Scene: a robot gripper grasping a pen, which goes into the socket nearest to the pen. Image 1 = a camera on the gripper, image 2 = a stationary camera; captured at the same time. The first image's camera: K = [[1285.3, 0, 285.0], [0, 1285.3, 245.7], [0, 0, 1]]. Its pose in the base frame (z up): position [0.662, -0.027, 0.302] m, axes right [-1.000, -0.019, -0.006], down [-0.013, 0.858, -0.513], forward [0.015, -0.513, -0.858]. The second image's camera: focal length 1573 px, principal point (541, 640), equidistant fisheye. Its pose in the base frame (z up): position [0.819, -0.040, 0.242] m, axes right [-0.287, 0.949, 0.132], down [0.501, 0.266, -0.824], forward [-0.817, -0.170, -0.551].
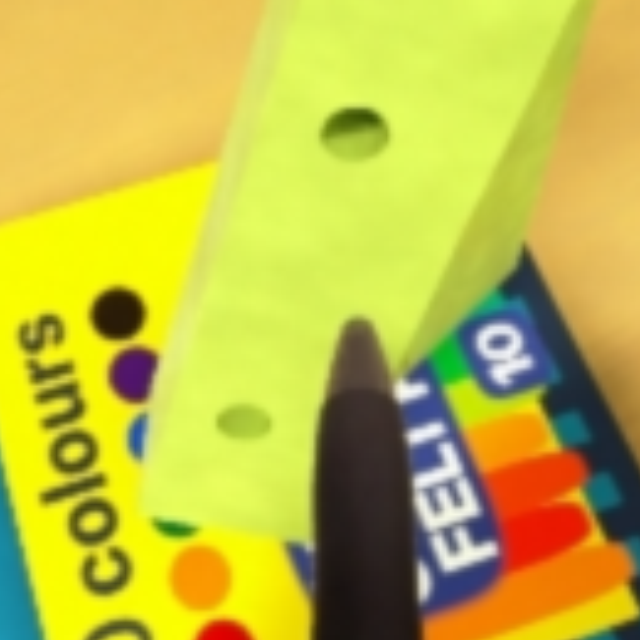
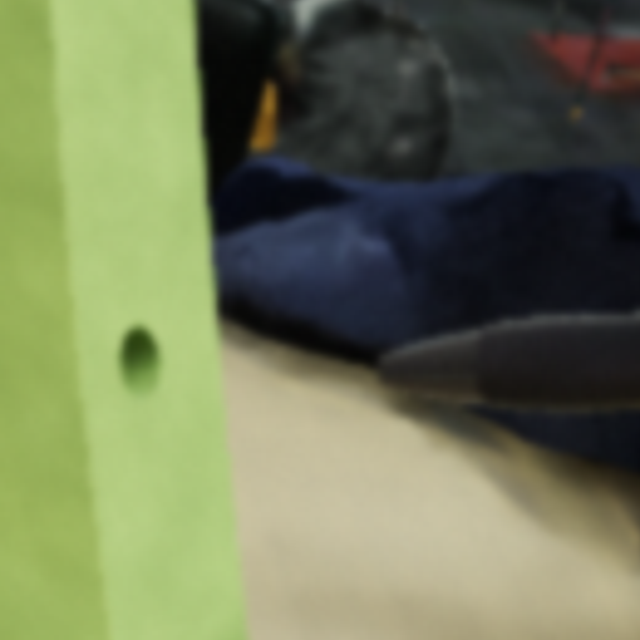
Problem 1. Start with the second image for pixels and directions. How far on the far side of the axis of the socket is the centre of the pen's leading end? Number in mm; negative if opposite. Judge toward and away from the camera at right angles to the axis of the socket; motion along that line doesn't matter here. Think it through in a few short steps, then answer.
The second image: leading end at (381, 371), socket at (140, 363)
The first image: leading end at (358, 326), socket at (355, 134)
Let g be the gap along the axis, d the offset away from the second image's camera, and s the offset downward in the second image
s ≈ 2.8 mm
In the second image it looks 29.0 mm out along the axis: 0.84 g + 0.55 d = 29.0
In the first image it looks -0.3 mm across the axis (right is positive): 0.92 d - 0.39 s = -0.3
Solving: g = 34.0 mm, d = 0.9 mm
=> 0.9
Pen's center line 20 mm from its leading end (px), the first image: (361, 458)
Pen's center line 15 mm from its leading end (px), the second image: (498, 366)
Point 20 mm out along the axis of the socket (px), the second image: (274, 353)
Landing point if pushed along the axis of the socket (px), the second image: (145, 384)
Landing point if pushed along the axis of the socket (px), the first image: (353, 151)
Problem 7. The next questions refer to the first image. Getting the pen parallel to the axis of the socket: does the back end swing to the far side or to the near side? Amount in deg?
0°
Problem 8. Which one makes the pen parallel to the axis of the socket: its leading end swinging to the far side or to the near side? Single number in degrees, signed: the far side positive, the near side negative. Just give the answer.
0
